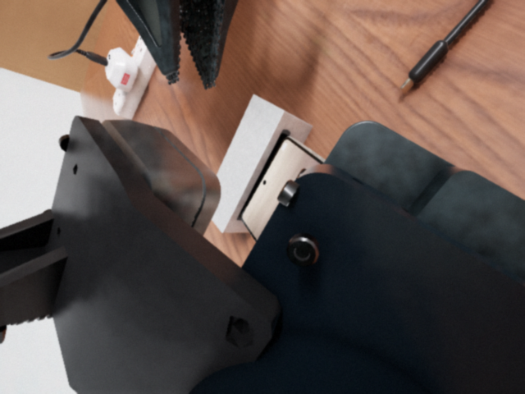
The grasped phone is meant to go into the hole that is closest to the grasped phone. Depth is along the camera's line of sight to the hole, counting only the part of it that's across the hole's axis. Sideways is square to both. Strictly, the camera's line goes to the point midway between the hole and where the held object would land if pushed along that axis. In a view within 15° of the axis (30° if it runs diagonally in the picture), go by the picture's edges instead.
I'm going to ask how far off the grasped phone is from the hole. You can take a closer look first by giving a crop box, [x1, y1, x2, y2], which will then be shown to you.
[190, 80, 360, 250]
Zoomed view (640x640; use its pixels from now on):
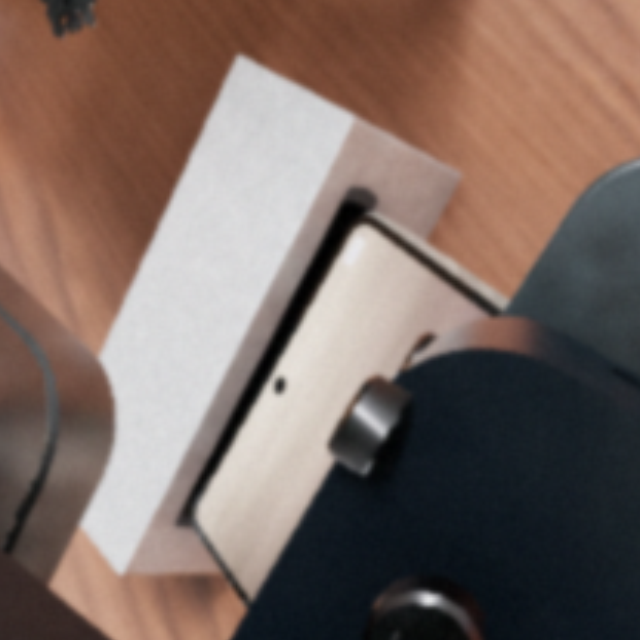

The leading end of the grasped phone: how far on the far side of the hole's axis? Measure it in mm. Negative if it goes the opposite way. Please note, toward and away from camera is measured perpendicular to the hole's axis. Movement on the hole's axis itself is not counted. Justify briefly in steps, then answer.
Leading end at [280, 373], hole at [272, 368]
Gap along the axis ≈ 6.7 mm
Pushed straight in, it lands at [261, 357]
Its miss has a component of 15.2 px closer to the camera
Scale that way ≈ 3.02 px/mm
Offset = 15.2 / 3.02 = 5.0 mm
Final answer: -5.0

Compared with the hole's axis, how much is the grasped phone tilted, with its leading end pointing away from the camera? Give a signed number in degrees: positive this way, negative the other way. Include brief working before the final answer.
If it were straight, the grasped phone would be seen about 50° from end-on
It's seen about 44° from end-on
Its rear end leans 50 - 44 = 6° closer to the camera, so its leading end points farther from the camera
Final answer: 6
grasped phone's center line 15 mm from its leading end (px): [316, 411]
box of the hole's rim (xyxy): [179, 199, 371, 517]
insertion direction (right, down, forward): [-0.58, -0.54, 0.61]
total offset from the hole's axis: 5.0 mm
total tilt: 8°
